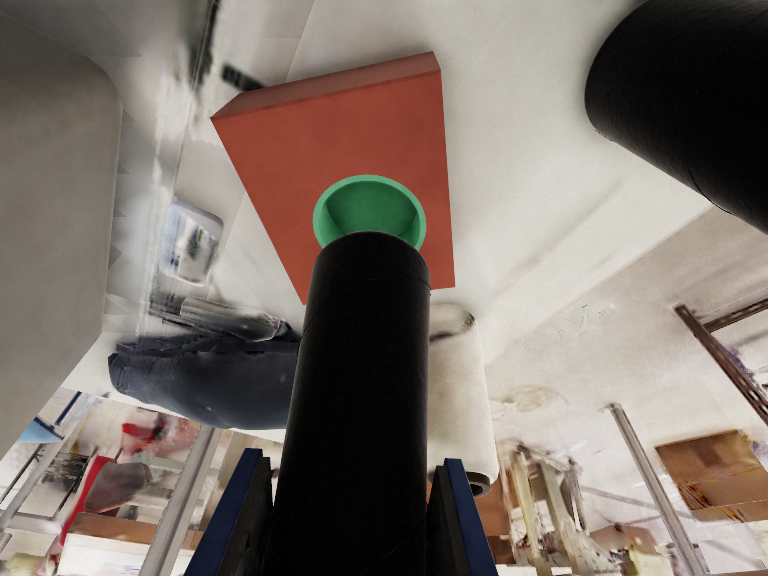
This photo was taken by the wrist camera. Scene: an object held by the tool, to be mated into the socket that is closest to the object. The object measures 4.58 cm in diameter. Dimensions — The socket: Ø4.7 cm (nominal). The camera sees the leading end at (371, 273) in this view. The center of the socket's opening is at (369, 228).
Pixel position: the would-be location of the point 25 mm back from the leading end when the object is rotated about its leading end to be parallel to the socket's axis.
(368, 320)
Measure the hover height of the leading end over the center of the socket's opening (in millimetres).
31.2
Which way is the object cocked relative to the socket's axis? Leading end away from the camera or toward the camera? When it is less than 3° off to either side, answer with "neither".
neither
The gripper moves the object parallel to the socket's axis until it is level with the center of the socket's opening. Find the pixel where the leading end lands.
(375, 230)
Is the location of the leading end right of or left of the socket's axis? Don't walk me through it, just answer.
right
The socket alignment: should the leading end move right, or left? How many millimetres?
2.5 mm left
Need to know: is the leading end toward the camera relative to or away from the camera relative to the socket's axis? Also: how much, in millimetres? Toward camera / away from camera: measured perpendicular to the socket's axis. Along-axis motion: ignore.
0.5 mm away
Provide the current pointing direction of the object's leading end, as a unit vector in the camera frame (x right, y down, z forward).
[0.04, -0.69, 0.72]
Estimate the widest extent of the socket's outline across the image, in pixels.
102
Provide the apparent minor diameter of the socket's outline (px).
86
